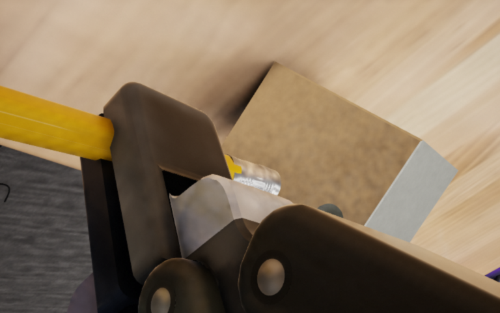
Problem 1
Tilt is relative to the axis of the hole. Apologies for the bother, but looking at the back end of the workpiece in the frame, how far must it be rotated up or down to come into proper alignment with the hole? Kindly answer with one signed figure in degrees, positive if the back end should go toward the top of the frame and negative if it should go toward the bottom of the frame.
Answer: +7.1°
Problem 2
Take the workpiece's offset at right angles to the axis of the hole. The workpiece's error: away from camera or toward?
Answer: Toward the camera.
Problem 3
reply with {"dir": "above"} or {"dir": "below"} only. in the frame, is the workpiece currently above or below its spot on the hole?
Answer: {"dir": "above"}
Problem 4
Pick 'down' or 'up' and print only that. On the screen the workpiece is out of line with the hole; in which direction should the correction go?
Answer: down
